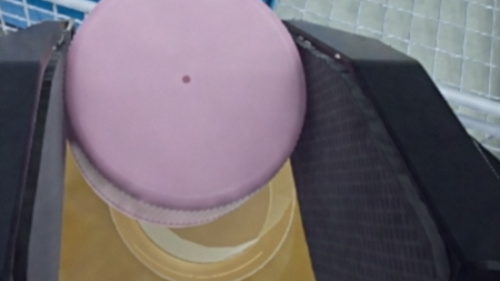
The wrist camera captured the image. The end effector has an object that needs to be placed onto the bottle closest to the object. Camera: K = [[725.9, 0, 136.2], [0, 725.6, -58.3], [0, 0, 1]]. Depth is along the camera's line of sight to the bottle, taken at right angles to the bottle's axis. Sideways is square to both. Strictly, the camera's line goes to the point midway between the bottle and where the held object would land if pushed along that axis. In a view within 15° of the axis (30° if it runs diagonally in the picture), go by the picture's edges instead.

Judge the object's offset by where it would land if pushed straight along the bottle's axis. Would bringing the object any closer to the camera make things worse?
No

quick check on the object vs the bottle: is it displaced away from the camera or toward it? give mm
away from the camera, 1 mm

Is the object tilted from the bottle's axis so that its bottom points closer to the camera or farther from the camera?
Farther

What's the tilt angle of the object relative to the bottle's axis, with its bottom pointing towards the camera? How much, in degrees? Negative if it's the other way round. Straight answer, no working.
-3

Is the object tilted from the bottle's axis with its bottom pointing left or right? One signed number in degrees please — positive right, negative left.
-2

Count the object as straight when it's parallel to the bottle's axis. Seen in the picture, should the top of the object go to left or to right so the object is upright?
left
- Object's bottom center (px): (172, 114)
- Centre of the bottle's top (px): (215, 159)
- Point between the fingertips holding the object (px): (170, 24)
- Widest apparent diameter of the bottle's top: 171 px
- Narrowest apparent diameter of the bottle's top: 160 px
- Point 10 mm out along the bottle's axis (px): (225, 142)
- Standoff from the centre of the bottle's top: 9 mm
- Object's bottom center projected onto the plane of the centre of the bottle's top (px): (166, 131)
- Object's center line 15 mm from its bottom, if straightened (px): (182, 78)
